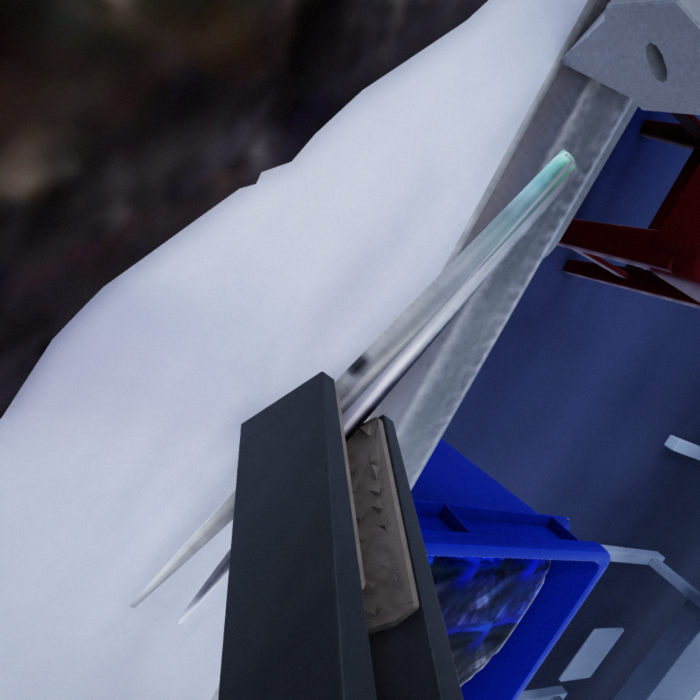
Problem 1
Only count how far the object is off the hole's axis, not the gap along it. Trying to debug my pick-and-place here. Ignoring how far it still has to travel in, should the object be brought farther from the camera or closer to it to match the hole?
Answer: Farther

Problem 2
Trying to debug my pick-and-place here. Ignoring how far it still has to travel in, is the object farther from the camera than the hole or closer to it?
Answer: Closer

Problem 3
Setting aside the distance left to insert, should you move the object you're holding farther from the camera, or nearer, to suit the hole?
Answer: Farther

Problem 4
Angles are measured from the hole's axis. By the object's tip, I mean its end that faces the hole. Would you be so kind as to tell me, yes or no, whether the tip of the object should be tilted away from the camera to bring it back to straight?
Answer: Yes

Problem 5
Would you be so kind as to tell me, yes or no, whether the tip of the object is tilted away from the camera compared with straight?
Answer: No

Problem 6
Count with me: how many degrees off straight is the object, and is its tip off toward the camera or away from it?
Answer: 4 degrees, toward the camera.
